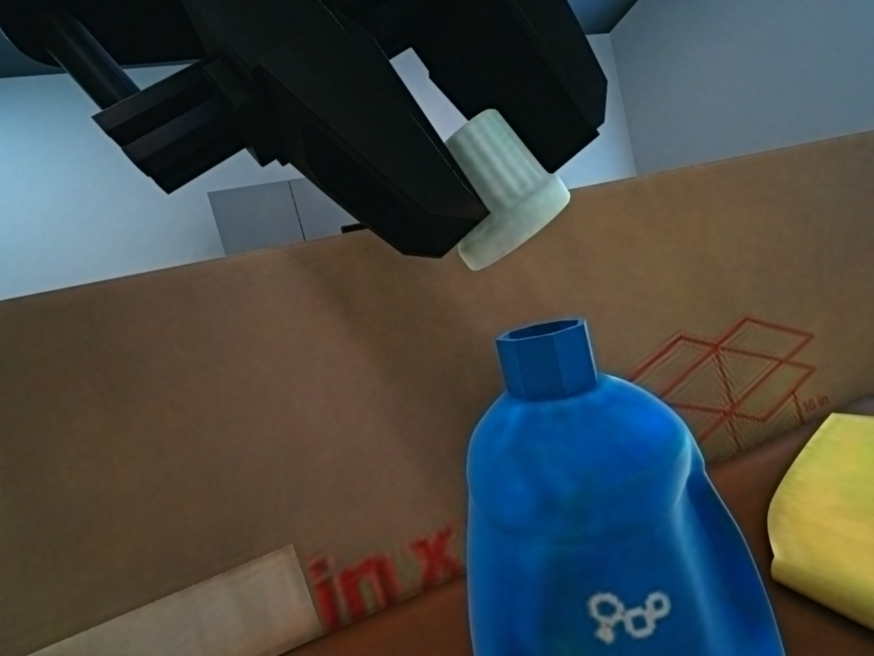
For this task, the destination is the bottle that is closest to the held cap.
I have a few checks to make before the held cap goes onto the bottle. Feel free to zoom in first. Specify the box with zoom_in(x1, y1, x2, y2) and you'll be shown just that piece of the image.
zoom_in(350, 130, 630, 410)
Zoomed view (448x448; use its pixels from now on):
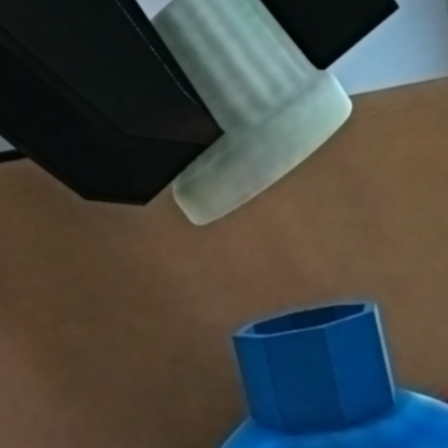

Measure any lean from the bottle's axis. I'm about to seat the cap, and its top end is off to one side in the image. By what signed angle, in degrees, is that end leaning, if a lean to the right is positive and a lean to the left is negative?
-22°

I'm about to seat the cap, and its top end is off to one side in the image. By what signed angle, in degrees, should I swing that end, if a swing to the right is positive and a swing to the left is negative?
22°

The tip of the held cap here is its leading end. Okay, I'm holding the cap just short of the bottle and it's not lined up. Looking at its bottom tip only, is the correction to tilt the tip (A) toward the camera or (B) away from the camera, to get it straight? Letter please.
A

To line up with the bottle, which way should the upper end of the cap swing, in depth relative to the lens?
Away from the lens

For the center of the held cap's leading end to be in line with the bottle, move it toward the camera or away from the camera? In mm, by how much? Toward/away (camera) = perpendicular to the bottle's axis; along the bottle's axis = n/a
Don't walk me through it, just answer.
0 mm
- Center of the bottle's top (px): [303, 319]
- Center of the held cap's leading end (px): [270, 170]
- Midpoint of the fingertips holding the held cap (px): [249, 90]
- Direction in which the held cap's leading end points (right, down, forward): [0.62, 0.76, 0.19]
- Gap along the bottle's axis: 22 mm
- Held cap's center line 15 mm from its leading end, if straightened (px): [245, 62]
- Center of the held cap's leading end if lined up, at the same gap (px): [269, 170]
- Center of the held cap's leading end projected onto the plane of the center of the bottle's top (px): [304, 318]
